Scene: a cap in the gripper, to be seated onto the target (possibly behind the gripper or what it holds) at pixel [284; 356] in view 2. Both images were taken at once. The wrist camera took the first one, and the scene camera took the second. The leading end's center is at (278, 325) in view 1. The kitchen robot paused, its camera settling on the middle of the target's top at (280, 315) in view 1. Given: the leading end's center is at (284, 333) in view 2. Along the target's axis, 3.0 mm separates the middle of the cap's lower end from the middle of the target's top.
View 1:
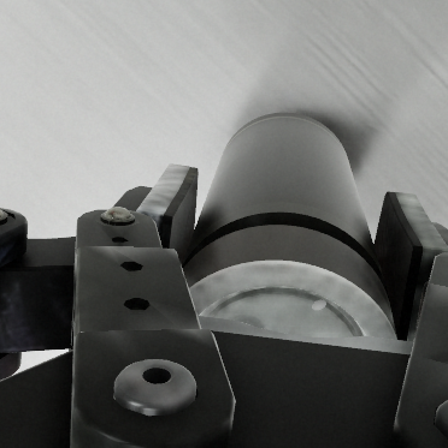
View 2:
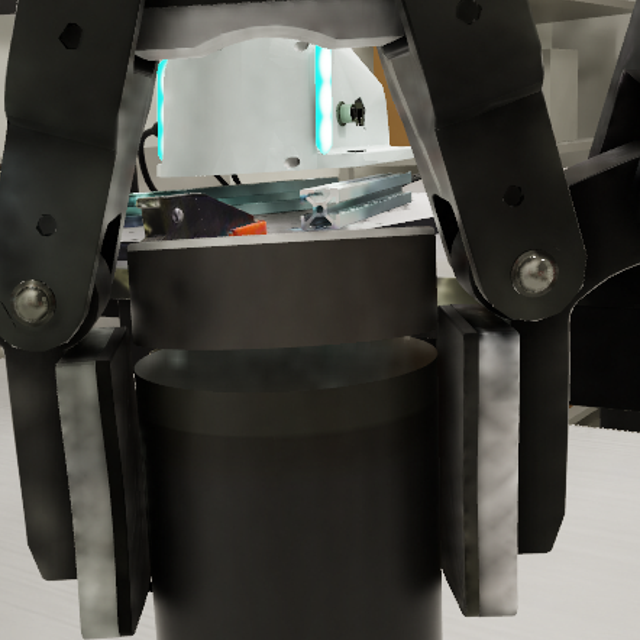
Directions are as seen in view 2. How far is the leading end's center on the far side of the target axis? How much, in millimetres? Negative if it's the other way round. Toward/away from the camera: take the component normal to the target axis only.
1

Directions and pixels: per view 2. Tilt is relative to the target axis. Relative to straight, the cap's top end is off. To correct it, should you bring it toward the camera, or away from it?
toward

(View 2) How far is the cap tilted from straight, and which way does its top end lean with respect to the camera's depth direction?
6 degrees, top end away from the camera
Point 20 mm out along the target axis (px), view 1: (278, 377)
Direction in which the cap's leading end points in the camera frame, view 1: [0.04, -0.36, 0.93]
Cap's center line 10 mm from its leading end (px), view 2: (281, 257)
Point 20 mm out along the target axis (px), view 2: (276, 205)
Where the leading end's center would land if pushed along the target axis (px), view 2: (286, 355)
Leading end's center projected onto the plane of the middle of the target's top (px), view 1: (278, 317)
